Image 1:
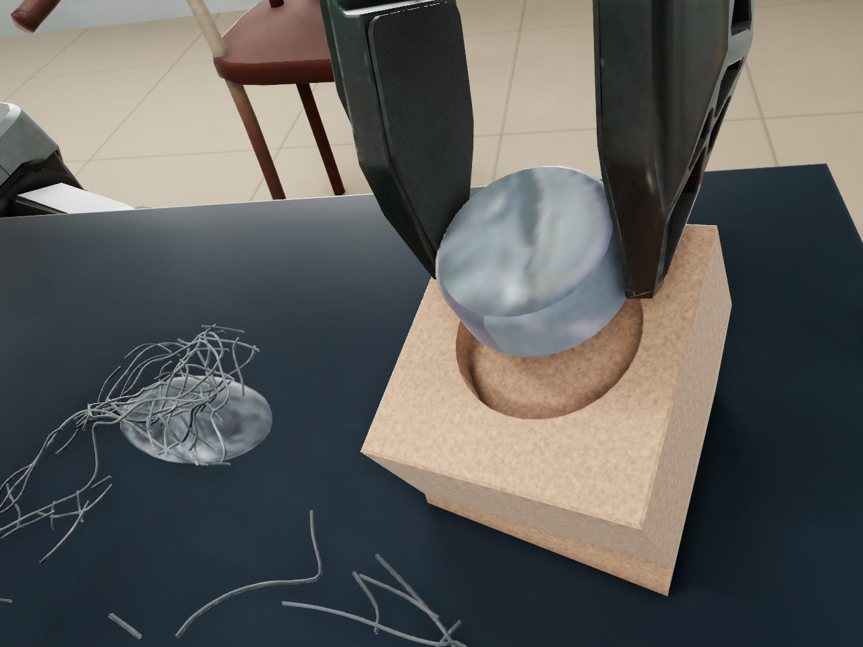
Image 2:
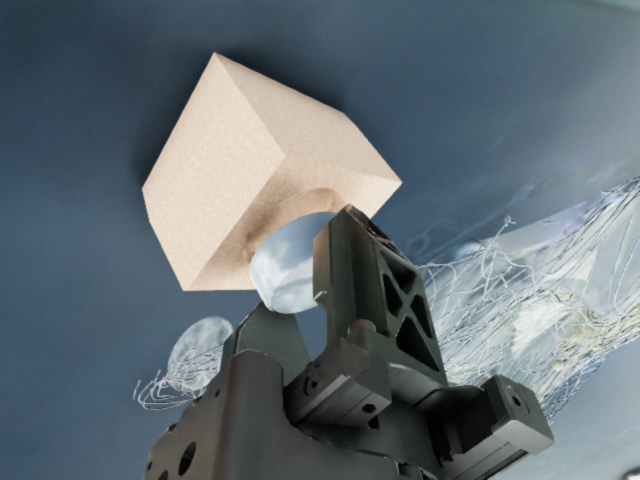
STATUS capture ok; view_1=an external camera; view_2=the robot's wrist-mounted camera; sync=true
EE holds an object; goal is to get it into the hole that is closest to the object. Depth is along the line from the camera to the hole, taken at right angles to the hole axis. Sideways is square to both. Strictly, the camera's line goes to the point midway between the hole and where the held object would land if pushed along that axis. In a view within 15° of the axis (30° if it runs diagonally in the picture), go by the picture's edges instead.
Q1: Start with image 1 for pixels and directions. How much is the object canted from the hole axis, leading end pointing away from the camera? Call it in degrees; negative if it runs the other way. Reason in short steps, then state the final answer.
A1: If it were straight, the object would be seen about 37° from end-on
It's seen about 38° from end-on
Its back end leans 38 - 37 = 1° away from the camera, so its leading end points towards the camera
Final answer: -1
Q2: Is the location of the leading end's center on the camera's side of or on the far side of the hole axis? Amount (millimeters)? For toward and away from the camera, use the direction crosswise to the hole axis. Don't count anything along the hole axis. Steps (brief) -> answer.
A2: Image 1: leading end at (543, 276), hole at (544, 329)
Image 2: leading end at (299, 249), hole at (295, 230)
Let g be the gap along the axis, d the offset away from image 1's camera, and s the offset to the right in image 1
s ≈ 5.4 mm
In image 1 it looks 8.8 mm out along the axis: 0.55 g + 0.83 d - 0.03 s = 8.8
In image 2 it looks 5.9 mm out along the axis: 0.86 g - 0.12 d - 0.49 s = 5.9
Solving: g = 10.5 mm, d = 3.9 mm
Final answer: 3.9 mm to the far side
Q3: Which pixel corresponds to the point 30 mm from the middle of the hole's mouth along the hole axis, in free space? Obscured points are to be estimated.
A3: (492, 249)
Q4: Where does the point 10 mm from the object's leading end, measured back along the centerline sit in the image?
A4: (527, 248)
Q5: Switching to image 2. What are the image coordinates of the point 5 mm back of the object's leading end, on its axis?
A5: (306, 261)
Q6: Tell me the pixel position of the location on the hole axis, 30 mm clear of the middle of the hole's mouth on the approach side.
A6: (340, 298)
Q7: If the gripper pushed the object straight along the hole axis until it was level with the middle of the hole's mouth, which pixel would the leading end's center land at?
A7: (284, 226)
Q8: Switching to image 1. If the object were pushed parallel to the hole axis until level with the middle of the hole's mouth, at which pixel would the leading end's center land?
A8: (558, 302)
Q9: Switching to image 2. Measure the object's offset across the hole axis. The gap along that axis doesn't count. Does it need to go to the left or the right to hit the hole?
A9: right
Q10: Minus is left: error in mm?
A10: -2.5 mm
